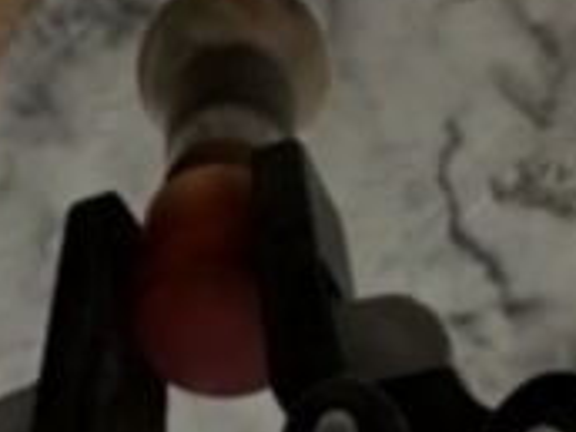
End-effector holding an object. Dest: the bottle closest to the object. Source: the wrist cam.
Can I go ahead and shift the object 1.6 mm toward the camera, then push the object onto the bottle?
No. Swing the object's tail end 16° toward the camera, pivoting on its leading end. Then make that move, and slide it straight on.
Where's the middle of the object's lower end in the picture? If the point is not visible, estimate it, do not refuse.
(224, 232)
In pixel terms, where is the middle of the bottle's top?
(225, 202)
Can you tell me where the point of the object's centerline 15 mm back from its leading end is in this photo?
(216, 307)
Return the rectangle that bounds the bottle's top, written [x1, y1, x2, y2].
[160, 138, 291, 265]
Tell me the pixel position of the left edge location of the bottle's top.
(159, 198)
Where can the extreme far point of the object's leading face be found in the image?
(220, 297)
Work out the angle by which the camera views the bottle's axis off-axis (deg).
23°
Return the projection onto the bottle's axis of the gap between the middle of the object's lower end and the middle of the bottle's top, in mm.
7.4 mm
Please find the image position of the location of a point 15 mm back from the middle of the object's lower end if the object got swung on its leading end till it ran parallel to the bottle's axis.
(220, 281)
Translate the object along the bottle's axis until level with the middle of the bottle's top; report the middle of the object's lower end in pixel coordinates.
(225, 212)
